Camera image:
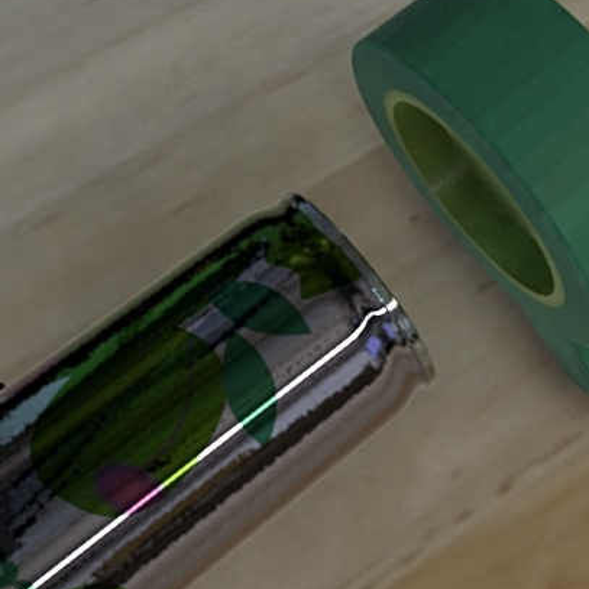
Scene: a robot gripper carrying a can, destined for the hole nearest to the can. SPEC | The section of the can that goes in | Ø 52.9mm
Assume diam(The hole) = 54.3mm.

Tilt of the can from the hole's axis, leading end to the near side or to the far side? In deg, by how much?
far side, 3 degrees
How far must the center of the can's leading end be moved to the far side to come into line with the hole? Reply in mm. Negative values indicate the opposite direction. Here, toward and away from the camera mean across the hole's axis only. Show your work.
Leading end at (360, 286), hole at (472, 200)
Gap along the axis ≈ 30.8 mm
Pushed straight in, it lands at (469, 198)
Its miss has a component of 0.0 px to the far side
Scale that way ≈ 1.01 px/mm
Offset = 0.0 / 1.01 = 0.0 mm
Answer: 0.0
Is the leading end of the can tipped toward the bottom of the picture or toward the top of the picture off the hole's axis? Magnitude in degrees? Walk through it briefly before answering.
Leading end at (360, 286)
50 mm back along its center line: (162, 439)
If it were straight, that would be at (166, 443)
The difference has a component of 5.7 px toward the top of the picture
At about 4.97 px/mm, that's 5.7 / 4.97 = 1.1 mm
Its tail end leans asin(1.1 / 50) = 1° that way, so its leading end points toward the bottom of the picture
Answer: down, 1 degree
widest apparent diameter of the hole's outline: 246 px
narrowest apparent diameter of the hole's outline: 55 px
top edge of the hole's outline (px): (394, 105)
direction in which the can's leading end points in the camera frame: [0.74, -0.58, 0.33]
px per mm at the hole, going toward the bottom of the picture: 4.5
